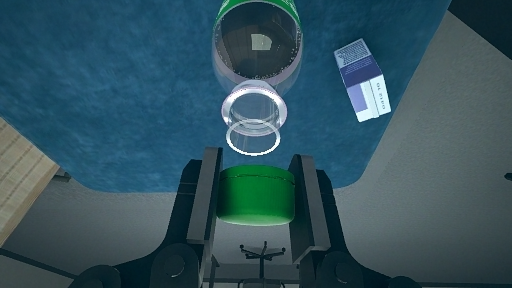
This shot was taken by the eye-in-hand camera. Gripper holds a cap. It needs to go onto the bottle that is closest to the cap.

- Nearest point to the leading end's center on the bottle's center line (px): [251, 175]

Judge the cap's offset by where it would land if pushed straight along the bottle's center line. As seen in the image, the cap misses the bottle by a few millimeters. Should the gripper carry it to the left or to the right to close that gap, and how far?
To the left, 2.1 mm
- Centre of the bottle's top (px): [253, 138]
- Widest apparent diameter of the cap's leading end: 75 px
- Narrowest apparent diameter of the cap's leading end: 23 px
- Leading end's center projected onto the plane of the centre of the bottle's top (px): [257, 141]
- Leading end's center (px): [256, 177]
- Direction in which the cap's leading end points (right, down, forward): [0.03, -0.90, 0.43]

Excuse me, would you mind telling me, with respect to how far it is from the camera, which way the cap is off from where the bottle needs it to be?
Too far from the camera

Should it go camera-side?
Yes.
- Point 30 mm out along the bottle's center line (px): [250, 198]
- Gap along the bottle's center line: 19.9 mm

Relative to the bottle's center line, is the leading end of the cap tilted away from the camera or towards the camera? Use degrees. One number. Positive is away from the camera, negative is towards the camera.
-15

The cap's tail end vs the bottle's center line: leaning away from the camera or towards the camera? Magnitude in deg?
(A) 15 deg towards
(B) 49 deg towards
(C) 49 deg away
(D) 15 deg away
D
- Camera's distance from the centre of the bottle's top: 10.9 cm
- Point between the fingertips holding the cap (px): [256, 175]
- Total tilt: 15 deg
